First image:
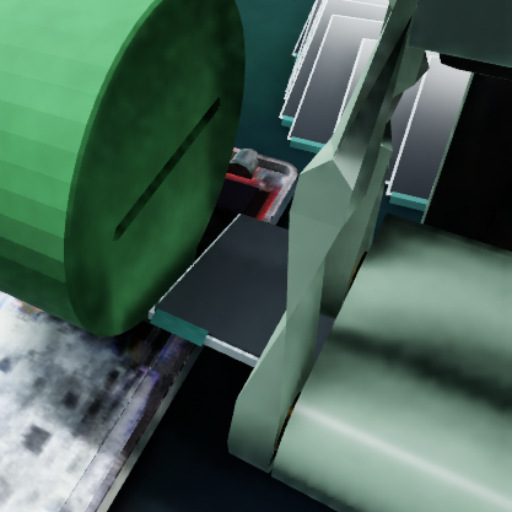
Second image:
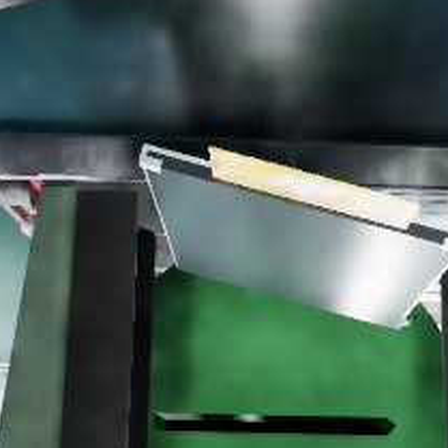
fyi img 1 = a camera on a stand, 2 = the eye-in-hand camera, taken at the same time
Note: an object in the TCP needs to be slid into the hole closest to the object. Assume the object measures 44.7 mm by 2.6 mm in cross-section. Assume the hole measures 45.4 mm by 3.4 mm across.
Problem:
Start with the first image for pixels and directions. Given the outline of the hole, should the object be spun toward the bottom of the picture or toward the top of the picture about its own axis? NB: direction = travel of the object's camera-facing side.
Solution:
Down
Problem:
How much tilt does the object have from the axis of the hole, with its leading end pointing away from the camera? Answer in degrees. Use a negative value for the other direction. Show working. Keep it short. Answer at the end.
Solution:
If it were straight, the object would be seen about 72° from end-on
It's seen about 73° from end-on
Its back end leans 73 - 72 = 1° further from the camera, so its leading end points nearer to the camera
Final answer: -1
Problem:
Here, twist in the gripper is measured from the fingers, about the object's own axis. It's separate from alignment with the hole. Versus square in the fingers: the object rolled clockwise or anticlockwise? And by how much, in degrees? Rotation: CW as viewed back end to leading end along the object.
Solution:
Clockwise, 15°
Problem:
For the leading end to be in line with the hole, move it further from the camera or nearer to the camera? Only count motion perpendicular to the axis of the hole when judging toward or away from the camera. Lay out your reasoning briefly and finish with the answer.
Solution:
Leading end at [194, 261], hole at [170, 164]
Gap along the axis ≈ 5.9 mm
Pushed straight in, it lands at [169, 252]
Its miss has a component of 27.7 px further from the camera
Scale that way ≈ 1.72 px/mm
Offset = 27.7 / 1.72 = 16.1 mm
Final answer: Nearer
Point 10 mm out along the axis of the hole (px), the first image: [217, 178]
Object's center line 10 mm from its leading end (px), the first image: [239, 279]
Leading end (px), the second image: [292, 295]
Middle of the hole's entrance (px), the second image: [275, 424]
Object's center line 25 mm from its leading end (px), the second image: [296, 264]
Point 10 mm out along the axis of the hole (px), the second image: [275, 421]
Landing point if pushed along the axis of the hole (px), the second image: [291, 300]
